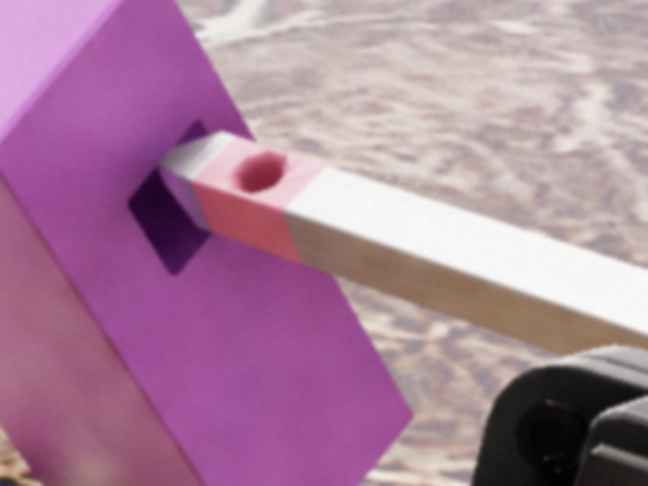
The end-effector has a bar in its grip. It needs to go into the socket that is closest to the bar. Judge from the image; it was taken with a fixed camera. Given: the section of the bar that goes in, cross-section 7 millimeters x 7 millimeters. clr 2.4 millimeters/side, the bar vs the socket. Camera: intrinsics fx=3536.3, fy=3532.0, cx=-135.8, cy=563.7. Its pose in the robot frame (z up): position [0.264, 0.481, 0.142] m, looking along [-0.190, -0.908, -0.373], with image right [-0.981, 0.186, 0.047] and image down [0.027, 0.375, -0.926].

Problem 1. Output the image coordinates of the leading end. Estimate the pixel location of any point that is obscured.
(167, 165)

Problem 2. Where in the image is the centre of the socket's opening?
(185, 199)

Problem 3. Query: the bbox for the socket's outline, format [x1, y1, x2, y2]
[125, 116, 244, 280]

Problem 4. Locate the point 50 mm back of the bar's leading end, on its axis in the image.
(564, 299)

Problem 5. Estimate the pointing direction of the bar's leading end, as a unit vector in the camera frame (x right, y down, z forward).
[-0.64, -0.32, 0.70]

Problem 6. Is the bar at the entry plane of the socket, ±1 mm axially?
yes

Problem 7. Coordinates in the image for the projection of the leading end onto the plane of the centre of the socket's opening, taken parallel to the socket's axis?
(164, 164)

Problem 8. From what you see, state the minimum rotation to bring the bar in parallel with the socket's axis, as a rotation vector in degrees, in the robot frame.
[0, 0, -1]

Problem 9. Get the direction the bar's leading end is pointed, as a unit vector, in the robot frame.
[0.48, -0.88, 0.00]

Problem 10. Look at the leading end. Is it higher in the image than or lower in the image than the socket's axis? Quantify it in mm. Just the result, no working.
higher, 2.6 mm

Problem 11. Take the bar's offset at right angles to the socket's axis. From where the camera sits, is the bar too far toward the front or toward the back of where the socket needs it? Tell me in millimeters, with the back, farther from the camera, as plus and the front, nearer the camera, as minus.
-4.5 mm

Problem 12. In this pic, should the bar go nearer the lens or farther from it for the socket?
Farther

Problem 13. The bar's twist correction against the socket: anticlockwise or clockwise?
The twist correction is anticlockwise.

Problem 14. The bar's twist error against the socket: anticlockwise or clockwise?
The twist error is clockwise.

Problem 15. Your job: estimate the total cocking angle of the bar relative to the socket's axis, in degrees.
0.5°
